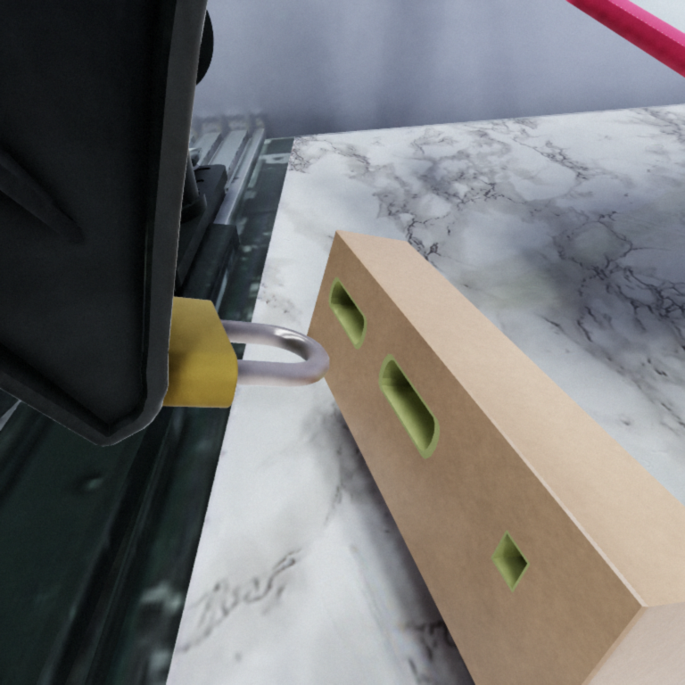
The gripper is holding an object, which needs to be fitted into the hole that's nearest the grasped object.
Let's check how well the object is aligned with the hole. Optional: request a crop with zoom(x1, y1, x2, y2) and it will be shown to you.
zoom(70, 150, 480, 560)
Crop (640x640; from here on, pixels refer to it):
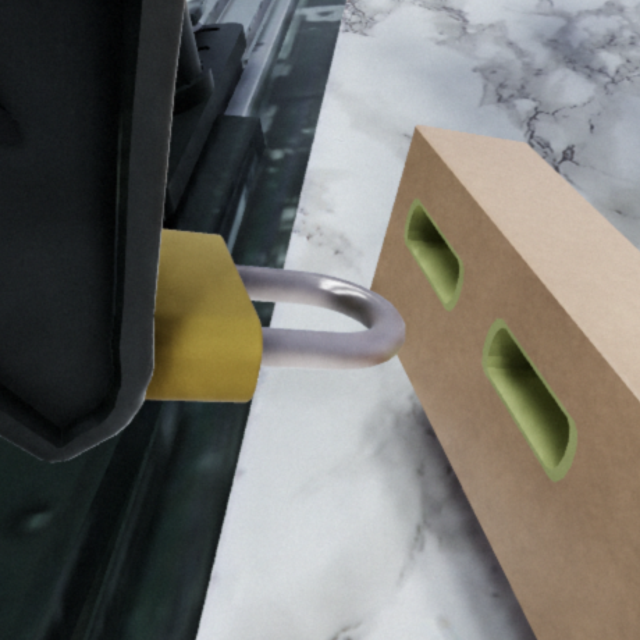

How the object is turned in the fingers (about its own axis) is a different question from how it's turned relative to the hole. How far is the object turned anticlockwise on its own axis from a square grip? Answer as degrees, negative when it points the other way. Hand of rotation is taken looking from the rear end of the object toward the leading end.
7

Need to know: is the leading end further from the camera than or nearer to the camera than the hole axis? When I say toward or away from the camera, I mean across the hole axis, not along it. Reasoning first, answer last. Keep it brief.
Leading end at (400, 323), hole at (524, 394)
Gap along the axis ≈ 24.6 mm
Pushed straight in, it lands at (547, 333)
Its miss has a component of 19.2 px nearer to the camera
Scale that way ≈ 3.24 px/mm
Offset = 19.2 / 3.24 = 5.9 mm
So: Nearer

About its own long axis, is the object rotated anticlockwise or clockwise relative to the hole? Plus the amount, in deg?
Anticlockwise, 7°

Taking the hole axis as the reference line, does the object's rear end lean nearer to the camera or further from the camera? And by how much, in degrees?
Nearer, 1°

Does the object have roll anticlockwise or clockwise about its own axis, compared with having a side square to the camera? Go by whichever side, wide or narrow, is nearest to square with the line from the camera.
Clockwise

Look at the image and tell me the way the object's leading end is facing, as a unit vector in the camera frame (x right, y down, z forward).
[0.91, 0.08, 0.42]

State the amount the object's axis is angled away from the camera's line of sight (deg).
67°

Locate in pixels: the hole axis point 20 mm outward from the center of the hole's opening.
(410, 389)

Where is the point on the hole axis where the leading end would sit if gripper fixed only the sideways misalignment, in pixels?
(382, 388)
